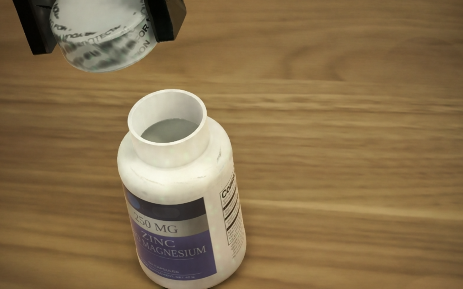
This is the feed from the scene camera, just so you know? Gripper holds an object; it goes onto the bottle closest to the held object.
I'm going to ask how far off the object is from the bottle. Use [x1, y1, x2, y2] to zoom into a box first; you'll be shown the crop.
[0, 0, 240, 240]
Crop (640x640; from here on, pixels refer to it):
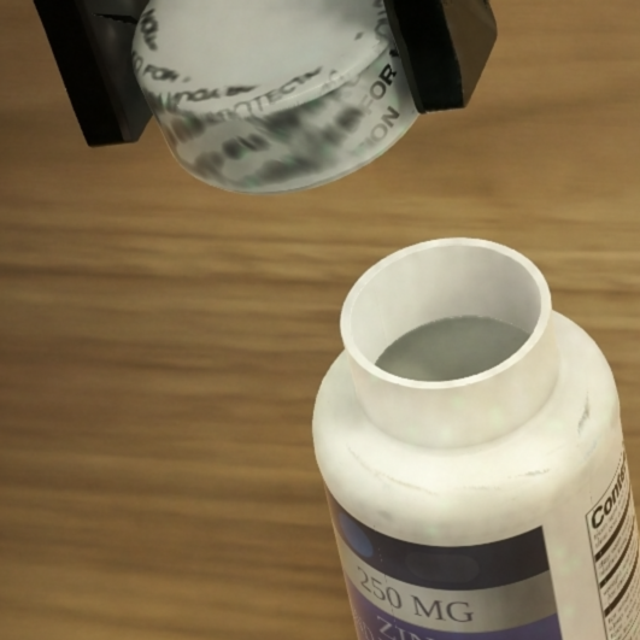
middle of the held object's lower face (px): (303, 102)
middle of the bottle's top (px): (445, 311)
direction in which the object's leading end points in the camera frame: [0.26, 0.69, 0.68]
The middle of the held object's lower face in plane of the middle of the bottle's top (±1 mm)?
no
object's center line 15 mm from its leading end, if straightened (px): (286, 21)
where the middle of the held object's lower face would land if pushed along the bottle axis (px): (354, 339)
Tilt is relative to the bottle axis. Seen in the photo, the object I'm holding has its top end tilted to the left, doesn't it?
Yes
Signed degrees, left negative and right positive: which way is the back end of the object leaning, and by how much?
-8°
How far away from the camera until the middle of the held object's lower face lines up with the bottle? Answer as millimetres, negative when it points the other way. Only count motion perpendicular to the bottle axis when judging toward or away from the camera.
2.0
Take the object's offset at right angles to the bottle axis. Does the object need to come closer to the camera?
No.
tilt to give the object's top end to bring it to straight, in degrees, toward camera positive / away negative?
+3°
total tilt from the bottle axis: 9°
